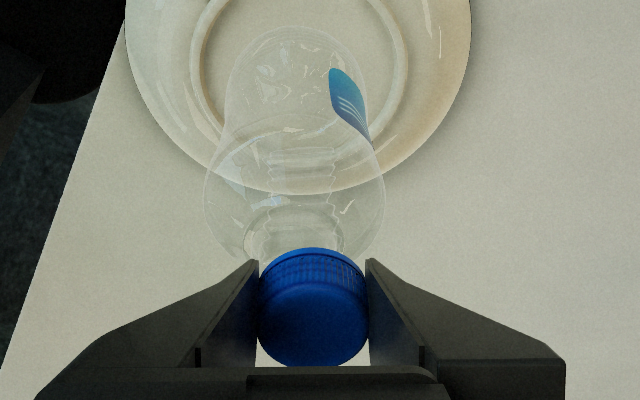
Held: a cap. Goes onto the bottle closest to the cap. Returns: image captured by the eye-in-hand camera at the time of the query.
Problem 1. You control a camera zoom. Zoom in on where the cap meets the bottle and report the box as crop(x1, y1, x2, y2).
crop(200, 150, 420, 370)
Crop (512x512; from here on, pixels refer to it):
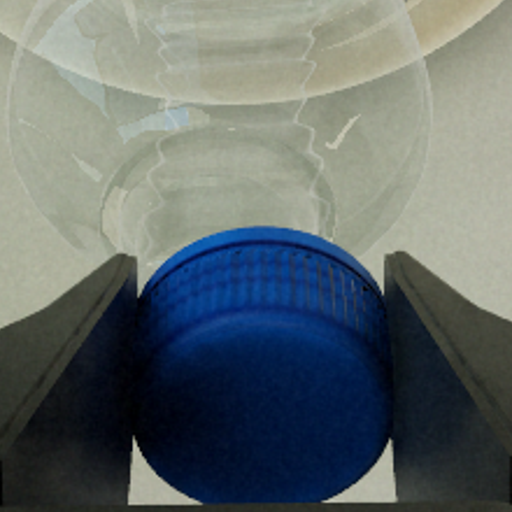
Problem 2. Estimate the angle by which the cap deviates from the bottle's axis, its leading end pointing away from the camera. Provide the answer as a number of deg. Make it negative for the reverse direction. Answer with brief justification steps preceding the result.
Leading end at (261, 330)
10 mm back along its center line: (262, 384)
If it were straight, that would be at (262, 389)
The difference has a component of 4.6 px towards the camera
At about 6.0 px/mm, that's 4.6 / 6.0 = 0.8 mm
Its tail end leans asin(0.8 / 10) = 5° that way, so its leading end points away from the camera
=> 5
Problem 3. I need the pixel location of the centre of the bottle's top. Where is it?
(216, 307)
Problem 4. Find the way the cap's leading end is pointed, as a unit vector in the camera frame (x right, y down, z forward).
[-0.03, -0.51, 0.86]
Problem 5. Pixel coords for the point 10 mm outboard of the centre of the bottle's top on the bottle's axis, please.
(215, 364)
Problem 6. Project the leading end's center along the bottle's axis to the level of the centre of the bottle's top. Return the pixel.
(260, 307)
